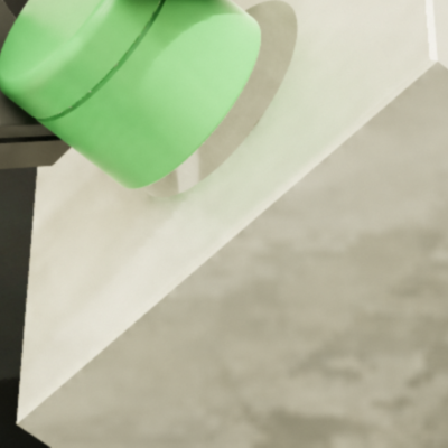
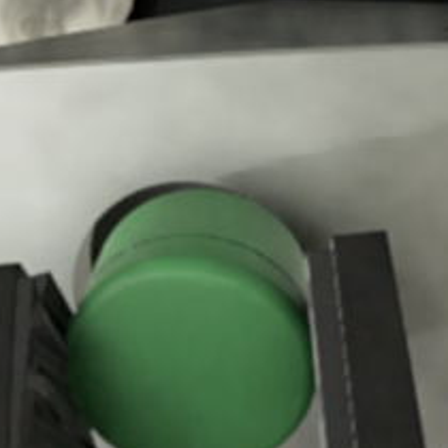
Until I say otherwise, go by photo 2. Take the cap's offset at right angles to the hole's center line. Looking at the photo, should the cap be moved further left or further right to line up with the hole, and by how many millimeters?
Further left, 2.4 mm
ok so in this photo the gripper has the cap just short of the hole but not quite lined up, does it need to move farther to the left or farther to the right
farther to the left
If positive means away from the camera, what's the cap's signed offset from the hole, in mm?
-2.1 mm
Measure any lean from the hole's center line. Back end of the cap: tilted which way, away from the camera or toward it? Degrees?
Away from the camera, 3°
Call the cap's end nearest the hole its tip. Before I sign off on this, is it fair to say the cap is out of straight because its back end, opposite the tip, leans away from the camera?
Yes
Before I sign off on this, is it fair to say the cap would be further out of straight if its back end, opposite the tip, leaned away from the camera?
Yes
